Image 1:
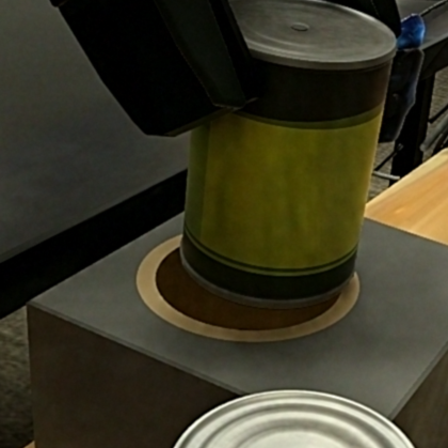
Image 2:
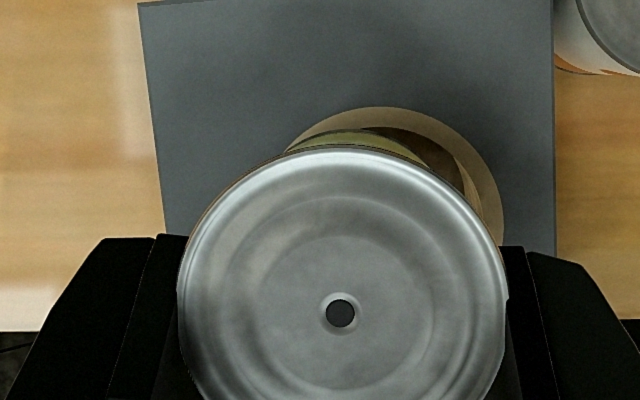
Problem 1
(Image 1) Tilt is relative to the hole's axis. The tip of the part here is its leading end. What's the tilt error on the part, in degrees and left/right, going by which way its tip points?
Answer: 3° left
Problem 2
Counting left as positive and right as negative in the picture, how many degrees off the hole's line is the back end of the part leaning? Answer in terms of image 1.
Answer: -3°
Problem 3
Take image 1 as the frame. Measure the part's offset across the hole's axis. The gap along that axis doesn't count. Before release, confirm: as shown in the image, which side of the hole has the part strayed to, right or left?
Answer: Right
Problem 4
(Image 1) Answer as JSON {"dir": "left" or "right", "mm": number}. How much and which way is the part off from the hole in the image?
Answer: {"dir": "right", "mm": 4}
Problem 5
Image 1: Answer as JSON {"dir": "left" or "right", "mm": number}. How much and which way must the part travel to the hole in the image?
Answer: {"dir": "left", "mm": 4}
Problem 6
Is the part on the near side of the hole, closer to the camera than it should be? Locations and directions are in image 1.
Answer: No
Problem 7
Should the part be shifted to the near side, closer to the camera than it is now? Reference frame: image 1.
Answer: Yes
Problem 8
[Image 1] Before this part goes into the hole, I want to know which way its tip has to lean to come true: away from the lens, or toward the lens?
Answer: Toward the lens
